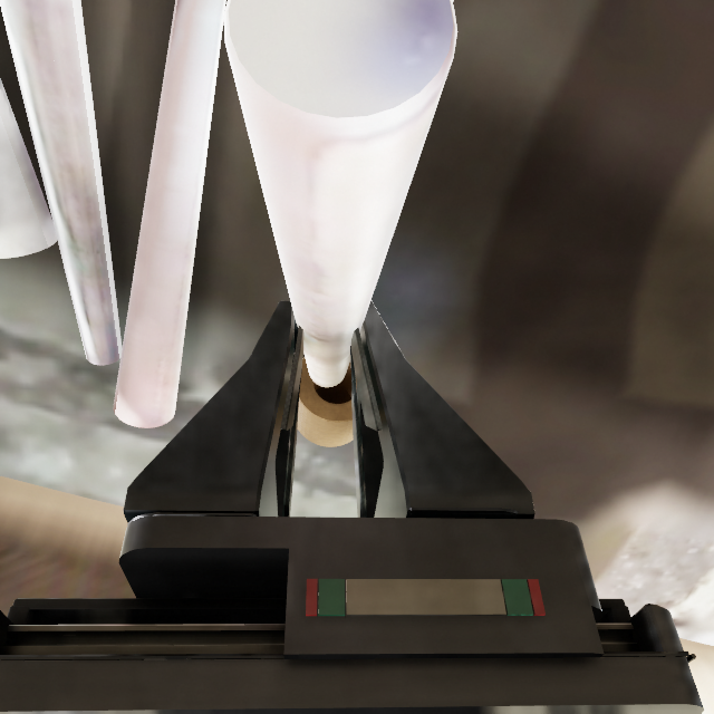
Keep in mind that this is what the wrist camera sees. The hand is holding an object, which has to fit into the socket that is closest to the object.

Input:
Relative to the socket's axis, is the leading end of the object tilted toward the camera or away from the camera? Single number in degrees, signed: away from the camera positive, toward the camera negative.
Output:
11
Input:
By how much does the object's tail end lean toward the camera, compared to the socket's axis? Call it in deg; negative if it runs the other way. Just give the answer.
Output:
11
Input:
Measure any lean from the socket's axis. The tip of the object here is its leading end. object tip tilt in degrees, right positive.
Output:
2
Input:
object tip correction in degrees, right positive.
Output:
-2
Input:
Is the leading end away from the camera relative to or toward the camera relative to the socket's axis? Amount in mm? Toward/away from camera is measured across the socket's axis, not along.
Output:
Away, 1.0 mm
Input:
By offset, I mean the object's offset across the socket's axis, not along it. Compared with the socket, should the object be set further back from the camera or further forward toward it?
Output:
Further forward
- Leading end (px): (327, 369)
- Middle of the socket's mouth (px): (336, 381)
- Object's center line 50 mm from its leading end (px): (329, 329)
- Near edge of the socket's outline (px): (332, 403)
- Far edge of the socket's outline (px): (341, 360)
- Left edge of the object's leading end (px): (308, 365)
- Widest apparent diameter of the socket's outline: 48 px
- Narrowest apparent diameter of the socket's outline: 44 px
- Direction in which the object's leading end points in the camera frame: [-0.05, 0.23, 0.97]
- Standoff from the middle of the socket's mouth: 6.6 mm
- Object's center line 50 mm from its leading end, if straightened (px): (340, 299)
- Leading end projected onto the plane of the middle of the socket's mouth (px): (326, 376)
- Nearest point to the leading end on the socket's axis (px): (338, 374)
